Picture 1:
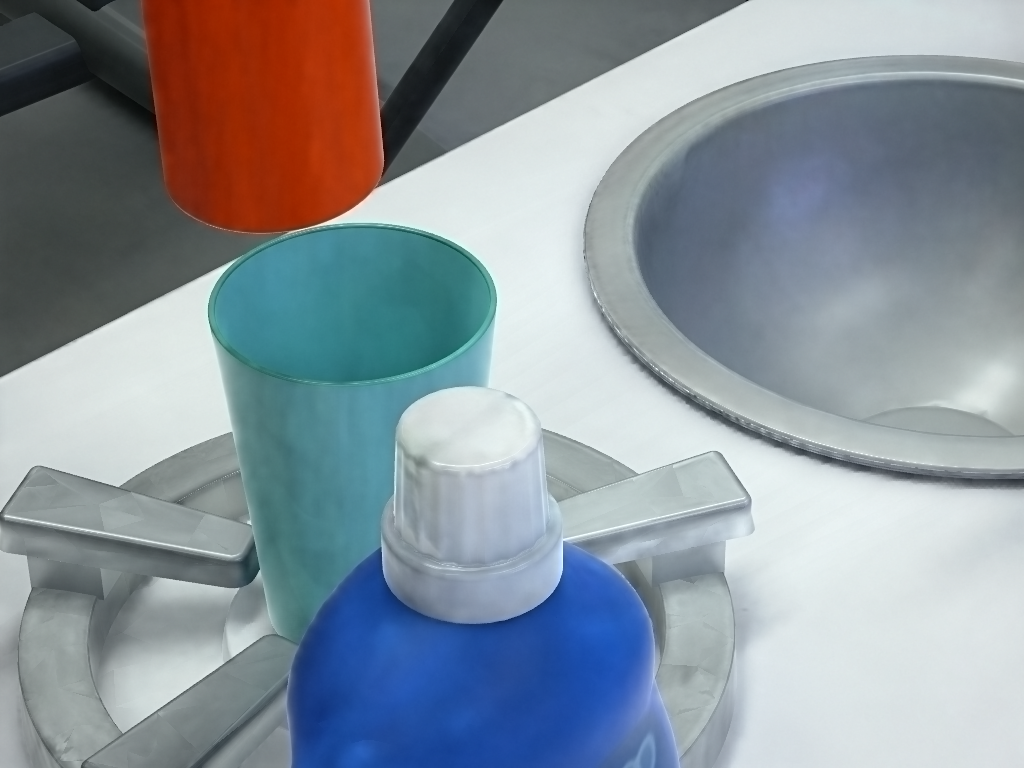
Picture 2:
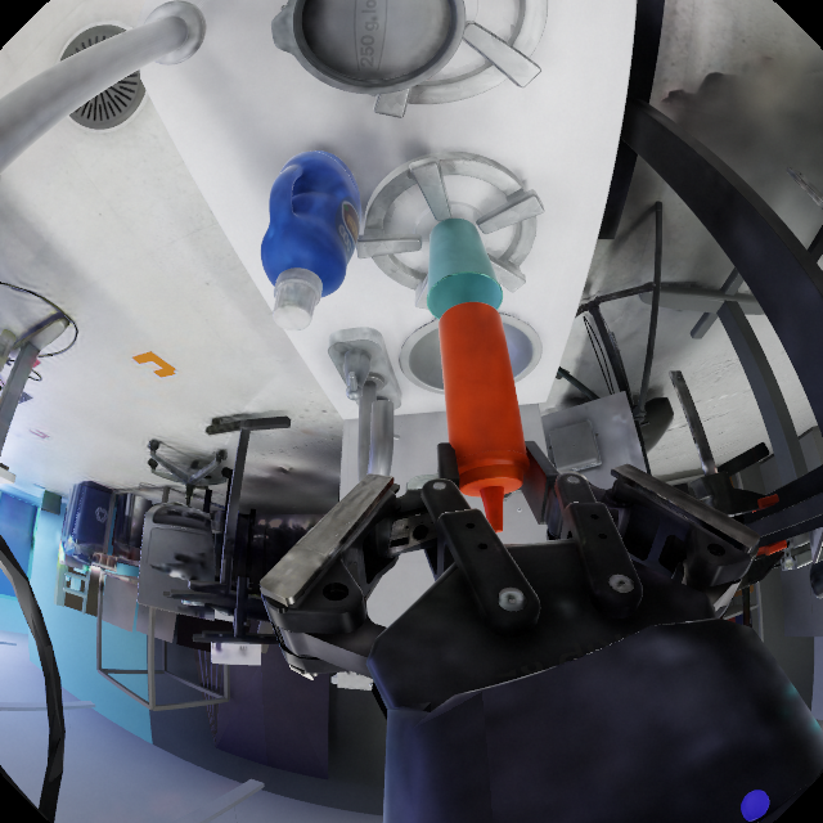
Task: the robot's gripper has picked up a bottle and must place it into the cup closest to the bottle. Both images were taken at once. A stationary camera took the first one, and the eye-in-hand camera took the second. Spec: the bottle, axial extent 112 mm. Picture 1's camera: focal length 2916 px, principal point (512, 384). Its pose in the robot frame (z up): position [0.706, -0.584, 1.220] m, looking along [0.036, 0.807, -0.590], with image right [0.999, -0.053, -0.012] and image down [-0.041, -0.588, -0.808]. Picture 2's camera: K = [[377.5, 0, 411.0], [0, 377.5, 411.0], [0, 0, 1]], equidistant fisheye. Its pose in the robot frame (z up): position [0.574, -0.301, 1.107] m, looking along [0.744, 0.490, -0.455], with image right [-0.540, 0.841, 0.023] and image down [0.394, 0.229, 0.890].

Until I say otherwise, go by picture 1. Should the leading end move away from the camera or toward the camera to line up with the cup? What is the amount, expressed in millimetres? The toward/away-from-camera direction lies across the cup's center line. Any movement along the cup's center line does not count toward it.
Away, 9.6 mm

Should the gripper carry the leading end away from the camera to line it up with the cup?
Yes

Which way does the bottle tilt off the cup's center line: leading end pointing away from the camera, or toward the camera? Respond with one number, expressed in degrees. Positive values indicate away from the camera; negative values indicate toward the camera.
+1

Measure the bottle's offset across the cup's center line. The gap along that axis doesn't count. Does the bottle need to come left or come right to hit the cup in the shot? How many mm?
Right, 11.3 mm

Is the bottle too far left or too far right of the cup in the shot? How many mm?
Left, 11.3 mm
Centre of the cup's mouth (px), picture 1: (352, 300)
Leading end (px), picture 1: (275, 174)
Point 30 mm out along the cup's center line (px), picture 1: (344, 148)
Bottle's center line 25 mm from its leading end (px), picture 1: (260, 39)
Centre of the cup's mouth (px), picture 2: (465, 300)
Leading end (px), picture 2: (469, 323)
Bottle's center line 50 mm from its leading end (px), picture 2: (481, 401)
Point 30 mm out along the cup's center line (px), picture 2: (470, 337)
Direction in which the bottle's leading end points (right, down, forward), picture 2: [-0.02, -0.87, 0.49]
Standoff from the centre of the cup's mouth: 31.8 mm
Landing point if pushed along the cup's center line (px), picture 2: (463, 283)
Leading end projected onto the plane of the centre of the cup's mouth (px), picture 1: (286, 337)

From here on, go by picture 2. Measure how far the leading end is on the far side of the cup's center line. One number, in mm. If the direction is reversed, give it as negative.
-14.9

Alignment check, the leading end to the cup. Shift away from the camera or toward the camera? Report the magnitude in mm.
Away, 14.9 mm
